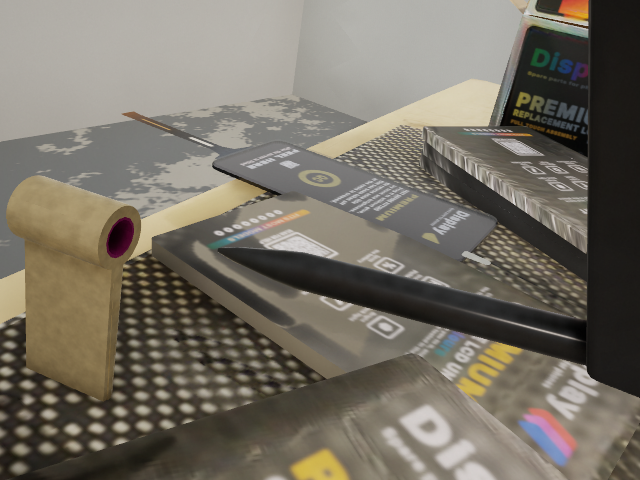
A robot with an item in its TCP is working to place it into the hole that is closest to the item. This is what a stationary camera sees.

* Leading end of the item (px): (218,250)
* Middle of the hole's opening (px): (120,237)
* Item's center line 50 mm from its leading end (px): (410,298)
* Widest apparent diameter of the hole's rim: 37 px
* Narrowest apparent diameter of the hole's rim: 21 px
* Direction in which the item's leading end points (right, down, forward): [-0.92, -0.21, 0.32]
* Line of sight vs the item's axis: 62 deg

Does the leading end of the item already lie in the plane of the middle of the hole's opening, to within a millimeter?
No
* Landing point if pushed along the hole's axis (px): (121,216)

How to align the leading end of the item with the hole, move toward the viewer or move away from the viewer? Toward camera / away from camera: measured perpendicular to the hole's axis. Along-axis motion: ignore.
Away

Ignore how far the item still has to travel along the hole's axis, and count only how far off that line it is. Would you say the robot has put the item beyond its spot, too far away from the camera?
No

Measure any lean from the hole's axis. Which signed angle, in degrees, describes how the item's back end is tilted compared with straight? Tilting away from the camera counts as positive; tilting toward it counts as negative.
-4°

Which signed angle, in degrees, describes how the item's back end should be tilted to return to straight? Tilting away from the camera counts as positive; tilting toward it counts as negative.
+4°

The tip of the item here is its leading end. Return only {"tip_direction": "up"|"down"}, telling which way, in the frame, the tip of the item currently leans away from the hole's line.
{"tip_direction": "down"}

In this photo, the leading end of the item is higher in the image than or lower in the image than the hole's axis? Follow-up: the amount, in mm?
Higher, 5.3 mm

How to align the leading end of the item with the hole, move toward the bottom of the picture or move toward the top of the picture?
Down
